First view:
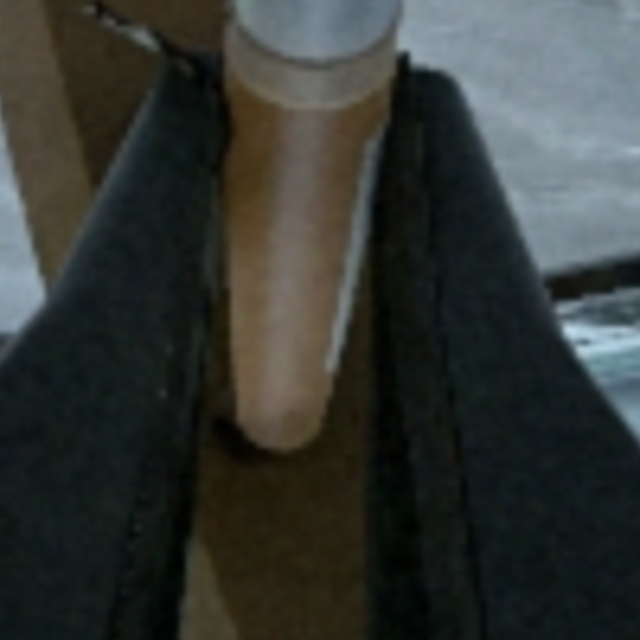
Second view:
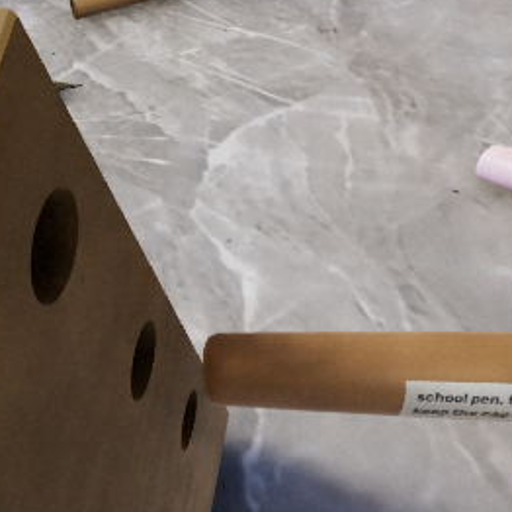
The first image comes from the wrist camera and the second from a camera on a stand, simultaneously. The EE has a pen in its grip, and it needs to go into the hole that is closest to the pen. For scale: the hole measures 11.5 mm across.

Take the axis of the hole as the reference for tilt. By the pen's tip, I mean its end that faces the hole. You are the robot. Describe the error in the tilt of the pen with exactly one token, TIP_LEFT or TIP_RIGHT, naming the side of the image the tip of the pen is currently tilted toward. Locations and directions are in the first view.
TIP_RIGHT
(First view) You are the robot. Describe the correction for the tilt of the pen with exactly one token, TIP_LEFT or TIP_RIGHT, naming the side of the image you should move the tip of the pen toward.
TIP_LEFT
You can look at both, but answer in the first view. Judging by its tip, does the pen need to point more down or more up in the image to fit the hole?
up
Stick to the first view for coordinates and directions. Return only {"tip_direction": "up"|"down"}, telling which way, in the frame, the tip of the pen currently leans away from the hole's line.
{"tip_direction": "down"}
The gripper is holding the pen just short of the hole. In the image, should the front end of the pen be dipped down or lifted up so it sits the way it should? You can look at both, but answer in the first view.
up
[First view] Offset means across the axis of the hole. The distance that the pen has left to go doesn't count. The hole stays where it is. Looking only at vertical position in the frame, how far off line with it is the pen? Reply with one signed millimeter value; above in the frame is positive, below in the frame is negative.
-0.8 mm
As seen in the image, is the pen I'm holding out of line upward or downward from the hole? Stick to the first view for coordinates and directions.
downward
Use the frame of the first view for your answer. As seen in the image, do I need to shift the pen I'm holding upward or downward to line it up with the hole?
upward
